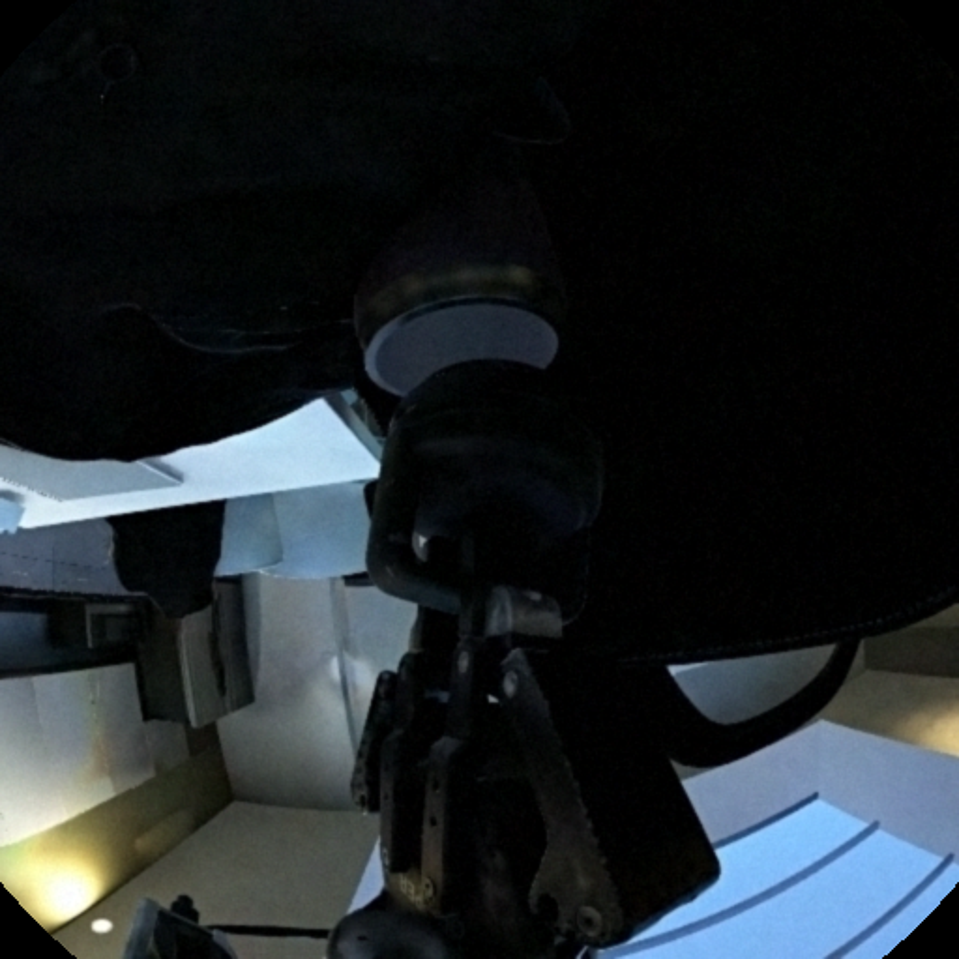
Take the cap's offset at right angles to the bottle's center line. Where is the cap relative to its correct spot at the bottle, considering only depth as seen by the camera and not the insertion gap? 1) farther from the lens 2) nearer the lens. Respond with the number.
1
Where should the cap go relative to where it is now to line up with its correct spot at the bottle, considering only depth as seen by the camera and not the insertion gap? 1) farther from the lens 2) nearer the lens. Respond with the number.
2
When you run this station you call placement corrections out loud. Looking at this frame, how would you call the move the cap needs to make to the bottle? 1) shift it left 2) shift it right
1
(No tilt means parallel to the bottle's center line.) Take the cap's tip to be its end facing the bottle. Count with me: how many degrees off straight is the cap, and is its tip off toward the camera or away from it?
21 degrees, away from the camera.
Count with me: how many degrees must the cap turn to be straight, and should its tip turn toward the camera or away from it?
21 degrees, toward the camera.
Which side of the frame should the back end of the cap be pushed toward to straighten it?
Right
